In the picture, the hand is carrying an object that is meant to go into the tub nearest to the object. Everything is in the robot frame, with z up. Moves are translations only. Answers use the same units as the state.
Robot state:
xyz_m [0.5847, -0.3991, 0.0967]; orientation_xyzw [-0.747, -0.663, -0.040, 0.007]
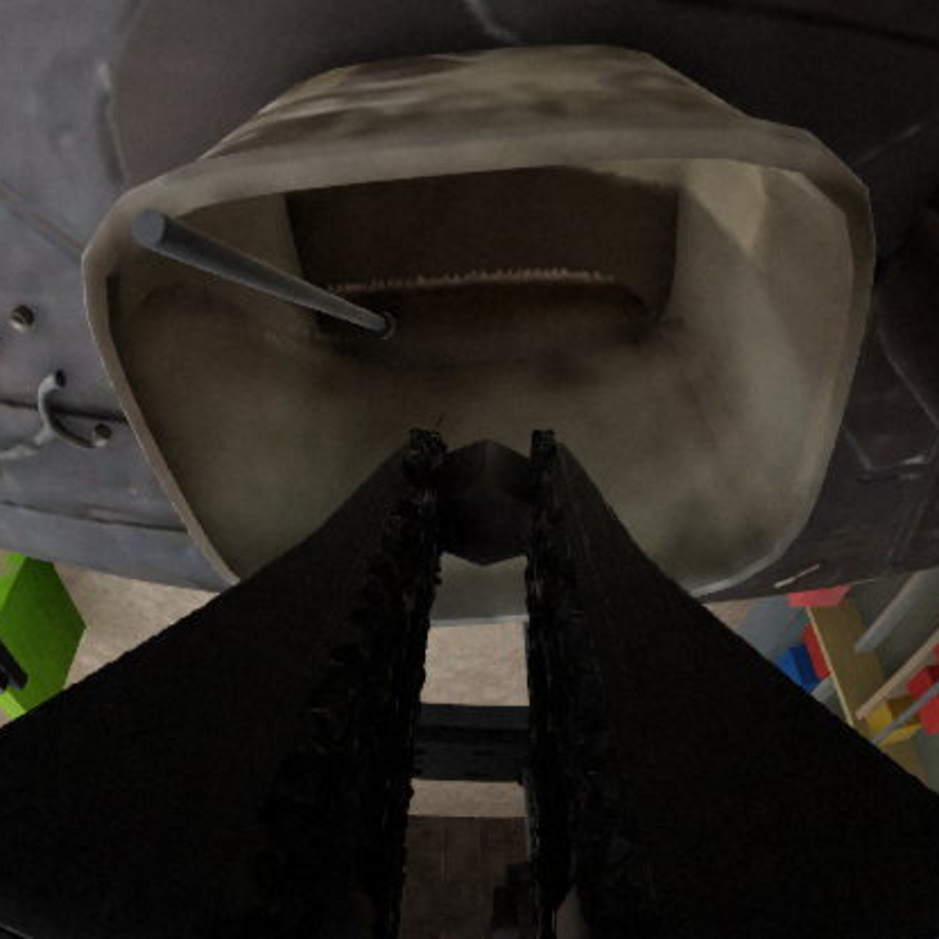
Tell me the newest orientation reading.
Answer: [-0.747, -0.663, -0.040, 0.007]

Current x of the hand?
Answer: 0.5847

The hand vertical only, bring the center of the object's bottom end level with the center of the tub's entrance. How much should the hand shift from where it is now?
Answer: [0.0000, 0.0000, -0.0066]
